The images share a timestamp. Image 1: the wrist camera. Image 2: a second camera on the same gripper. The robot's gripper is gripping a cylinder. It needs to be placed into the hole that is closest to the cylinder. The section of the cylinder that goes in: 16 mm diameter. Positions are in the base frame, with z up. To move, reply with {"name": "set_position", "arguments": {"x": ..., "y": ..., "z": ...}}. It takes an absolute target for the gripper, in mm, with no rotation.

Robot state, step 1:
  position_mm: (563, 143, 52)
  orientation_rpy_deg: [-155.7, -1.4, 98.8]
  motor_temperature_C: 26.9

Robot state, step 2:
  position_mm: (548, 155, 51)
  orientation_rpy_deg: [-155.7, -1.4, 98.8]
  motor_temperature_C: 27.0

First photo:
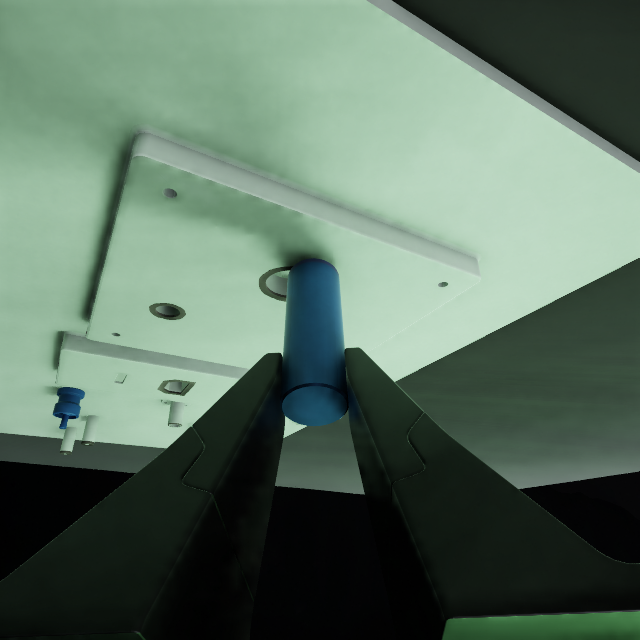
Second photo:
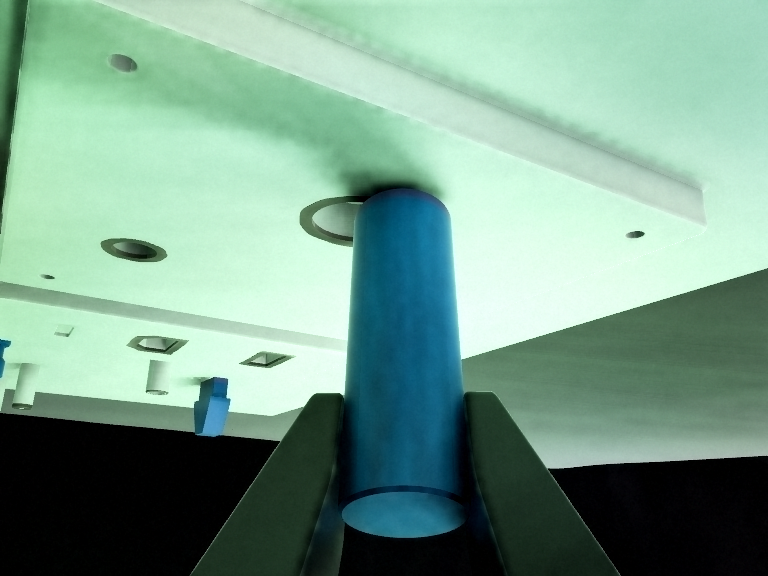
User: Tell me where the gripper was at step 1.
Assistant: (563, 143, 52)
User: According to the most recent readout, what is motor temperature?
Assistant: 27.0 C
